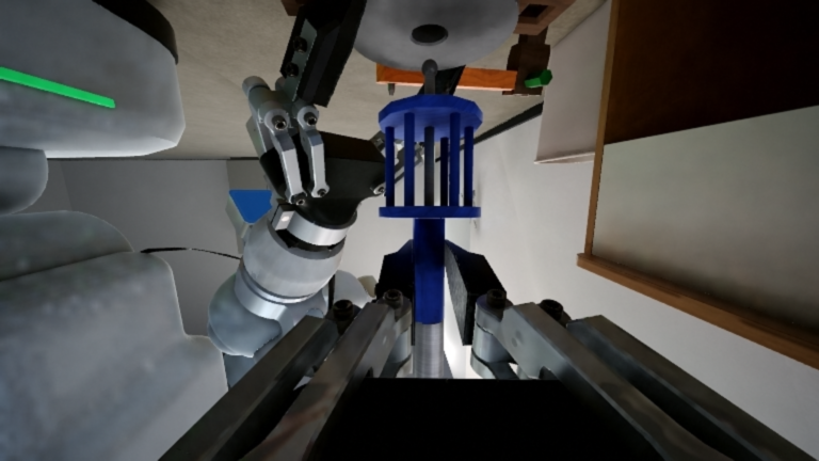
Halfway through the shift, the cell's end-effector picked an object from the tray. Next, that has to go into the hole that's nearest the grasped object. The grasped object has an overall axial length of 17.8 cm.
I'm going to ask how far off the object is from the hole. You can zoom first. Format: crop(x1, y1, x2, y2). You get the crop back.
crop(370, 0, 500, 130)
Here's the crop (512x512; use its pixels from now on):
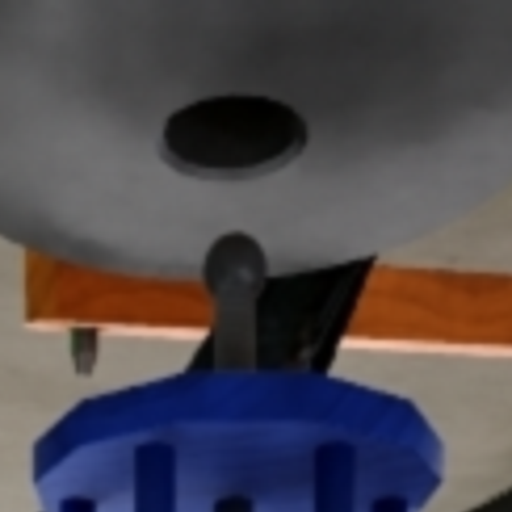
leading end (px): [235, 237]
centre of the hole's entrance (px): [231, 141]
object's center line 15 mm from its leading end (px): [234, 363]
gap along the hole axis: 11 mm
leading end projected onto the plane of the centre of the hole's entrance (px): [235, 133]
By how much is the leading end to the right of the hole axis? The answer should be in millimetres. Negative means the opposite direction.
0
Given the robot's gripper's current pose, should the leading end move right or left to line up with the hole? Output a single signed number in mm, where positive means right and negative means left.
0
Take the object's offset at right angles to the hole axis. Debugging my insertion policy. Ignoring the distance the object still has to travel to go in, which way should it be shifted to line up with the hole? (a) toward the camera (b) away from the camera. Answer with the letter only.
b
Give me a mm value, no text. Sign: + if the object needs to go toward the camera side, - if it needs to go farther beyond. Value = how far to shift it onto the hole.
-2
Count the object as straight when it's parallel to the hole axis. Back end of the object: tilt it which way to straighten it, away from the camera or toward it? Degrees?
Away from the camera, 6.8°
